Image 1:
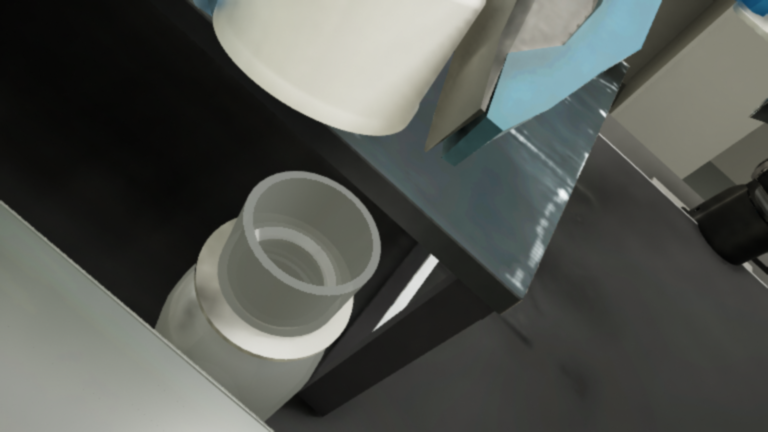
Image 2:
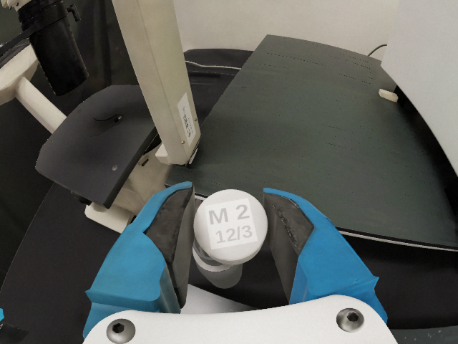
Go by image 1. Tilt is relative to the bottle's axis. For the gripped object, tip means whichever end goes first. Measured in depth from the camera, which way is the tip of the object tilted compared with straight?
Toward the camera
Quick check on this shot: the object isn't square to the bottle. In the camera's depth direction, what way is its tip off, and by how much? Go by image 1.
Toward the camera, 9°
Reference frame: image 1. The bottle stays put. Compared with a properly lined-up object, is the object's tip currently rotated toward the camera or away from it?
The tip is rotated 9° toward the camera.
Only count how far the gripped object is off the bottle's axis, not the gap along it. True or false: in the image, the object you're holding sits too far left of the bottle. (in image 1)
True
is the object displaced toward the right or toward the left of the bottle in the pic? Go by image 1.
toward the left
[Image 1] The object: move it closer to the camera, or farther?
Closer
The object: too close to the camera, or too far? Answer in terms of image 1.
Too far
